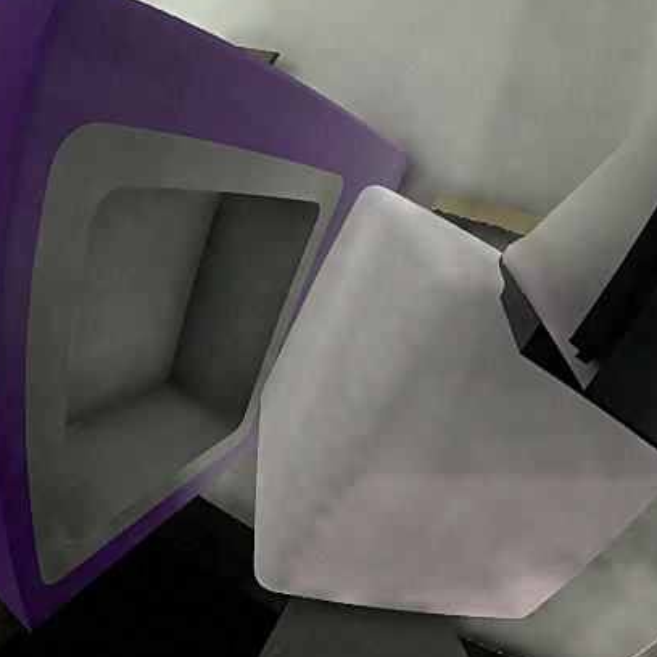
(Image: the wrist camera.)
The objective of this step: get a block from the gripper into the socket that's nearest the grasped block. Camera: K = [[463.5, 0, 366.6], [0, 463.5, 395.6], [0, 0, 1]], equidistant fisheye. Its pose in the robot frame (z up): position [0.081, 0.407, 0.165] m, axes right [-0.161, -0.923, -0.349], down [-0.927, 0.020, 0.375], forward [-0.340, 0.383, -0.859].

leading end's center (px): (309,356)
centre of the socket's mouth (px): (196,357)
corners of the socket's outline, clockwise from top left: (97,186), (324,203), (241,426), (66,551)
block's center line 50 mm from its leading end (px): (497,427)
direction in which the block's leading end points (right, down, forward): [-0.87, -0.31, -0.37]
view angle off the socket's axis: 62°
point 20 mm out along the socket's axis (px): (271,404)
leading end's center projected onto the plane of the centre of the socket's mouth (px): (228,310)
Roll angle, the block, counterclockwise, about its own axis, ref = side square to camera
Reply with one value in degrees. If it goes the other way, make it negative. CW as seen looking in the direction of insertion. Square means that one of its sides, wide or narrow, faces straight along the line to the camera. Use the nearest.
27
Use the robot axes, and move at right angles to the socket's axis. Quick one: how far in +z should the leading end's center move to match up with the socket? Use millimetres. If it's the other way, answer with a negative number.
8
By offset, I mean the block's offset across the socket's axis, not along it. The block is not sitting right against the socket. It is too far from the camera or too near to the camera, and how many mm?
Too far from the camera, by 2 mm.
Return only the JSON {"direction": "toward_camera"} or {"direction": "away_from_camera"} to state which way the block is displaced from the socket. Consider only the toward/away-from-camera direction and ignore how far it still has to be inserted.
{"direction": "away_from_camera"}
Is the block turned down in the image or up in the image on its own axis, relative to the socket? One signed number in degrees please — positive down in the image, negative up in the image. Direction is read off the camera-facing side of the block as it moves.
2
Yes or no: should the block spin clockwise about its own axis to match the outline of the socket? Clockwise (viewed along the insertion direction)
yes
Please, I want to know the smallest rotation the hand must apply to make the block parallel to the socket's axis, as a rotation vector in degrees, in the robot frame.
[-26, 17, 6]
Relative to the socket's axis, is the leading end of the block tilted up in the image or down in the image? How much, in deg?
down, 11°
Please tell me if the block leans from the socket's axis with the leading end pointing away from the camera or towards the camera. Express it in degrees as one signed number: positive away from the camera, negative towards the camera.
-29
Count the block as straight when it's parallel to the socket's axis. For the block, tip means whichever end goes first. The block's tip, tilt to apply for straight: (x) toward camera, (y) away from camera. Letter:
y
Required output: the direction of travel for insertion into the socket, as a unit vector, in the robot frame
[0.55, 0.84, 0.00]
